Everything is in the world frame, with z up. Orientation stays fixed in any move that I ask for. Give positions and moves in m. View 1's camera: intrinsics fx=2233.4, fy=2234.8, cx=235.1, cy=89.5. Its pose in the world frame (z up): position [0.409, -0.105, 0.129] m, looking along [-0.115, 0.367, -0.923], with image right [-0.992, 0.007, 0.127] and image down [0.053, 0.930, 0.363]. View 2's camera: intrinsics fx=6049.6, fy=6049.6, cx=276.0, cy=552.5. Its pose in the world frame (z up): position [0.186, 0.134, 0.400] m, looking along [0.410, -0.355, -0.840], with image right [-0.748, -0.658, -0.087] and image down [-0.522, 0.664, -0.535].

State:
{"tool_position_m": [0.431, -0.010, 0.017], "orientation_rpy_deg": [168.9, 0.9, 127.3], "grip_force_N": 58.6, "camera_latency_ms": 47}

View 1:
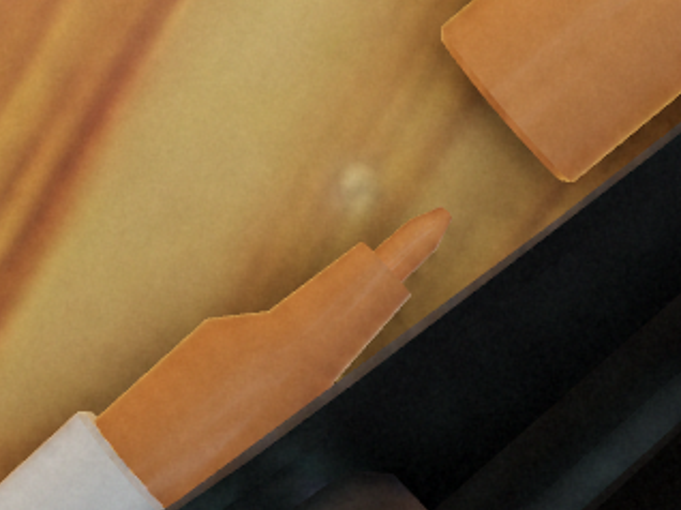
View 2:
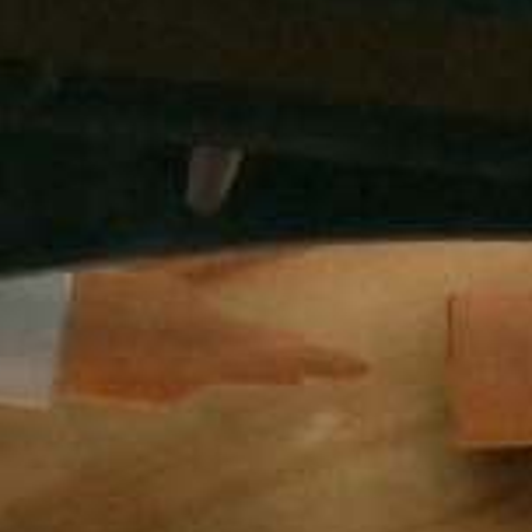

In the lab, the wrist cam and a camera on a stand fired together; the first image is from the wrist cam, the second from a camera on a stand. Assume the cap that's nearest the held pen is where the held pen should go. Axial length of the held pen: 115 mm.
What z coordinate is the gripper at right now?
0.017
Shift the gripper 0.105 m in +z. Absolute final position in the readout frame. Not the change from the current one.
[0.431, -0.010, 0.122]
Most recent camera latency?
47 ms
